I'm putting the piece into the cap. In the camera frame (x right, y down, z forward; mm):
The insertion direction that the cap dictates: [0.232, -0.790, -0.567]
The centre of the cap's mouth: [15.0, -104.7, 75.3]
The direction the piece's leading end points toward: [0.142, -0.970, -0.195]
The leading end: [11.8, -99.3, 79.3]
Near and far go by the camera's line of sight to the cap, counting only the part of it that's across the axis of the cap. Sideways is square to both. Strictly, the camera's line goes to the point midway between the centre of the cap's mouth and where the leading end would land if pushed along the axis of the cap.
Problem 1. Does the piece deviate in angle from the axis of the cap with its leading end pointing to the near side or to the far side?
Far side

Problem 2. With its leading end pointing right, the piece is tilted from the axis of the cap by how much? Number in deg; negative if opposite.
-5

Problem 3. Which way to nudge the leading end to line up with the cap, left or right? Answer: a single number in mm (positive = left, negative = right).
-1.5
